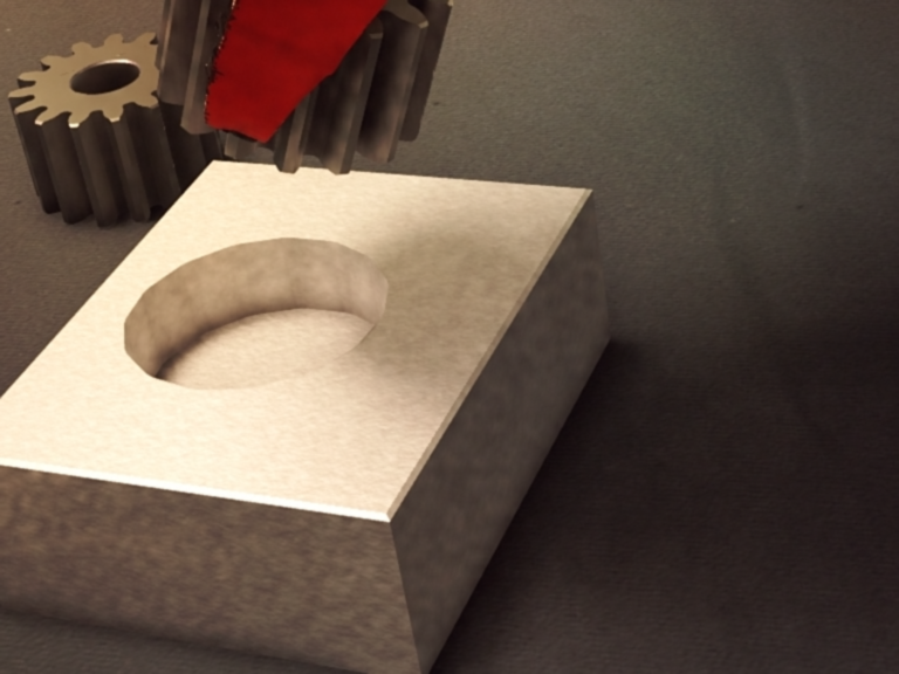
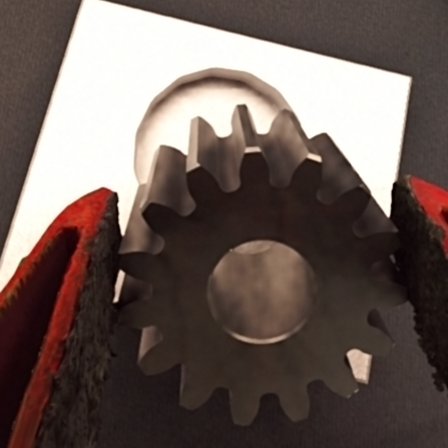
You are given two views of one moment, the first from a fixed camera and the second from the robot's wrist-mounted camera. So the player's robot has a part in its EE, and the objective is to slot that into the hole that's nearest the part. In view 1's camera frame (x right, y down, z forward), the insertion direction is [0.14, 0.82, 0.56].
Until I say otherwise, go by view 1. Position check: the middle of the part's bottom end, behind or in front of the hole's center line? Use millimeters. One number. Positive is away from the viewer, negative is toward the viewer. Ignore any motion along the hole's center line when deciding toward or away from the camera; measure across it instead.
-3

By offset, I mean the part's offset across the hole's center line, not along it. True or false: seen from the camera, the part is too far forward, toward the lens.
True

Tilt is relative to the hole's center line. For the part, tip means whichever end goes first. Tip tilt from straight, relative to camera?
10° away from the camera.

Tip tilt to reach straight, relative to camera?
10° toward the camera.

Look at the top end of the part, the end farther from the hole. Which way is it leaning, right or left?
Right

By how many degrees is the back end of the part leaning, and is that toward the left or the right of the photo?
19°, toward the right.
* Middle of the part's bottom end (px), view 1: (288, 94)
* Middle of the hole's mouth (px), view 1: (255, 309)
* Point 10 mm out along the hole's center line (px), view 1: (243, 259)
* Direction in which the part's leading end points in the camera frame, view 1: [-0.22, 0.74, 0.63]
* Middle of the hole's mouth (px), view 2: (221, 153)
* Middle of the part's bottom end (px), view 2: (248, 214)
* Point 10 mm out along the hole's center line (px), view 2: (224, 151)
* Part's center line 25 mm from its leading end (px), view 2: (262, 291)
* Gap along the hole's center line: 39 mm
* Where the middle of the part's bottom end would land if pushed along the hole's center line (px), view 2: (228, 205)
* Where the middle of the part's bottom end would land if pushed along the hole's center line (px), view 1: (332, 301)
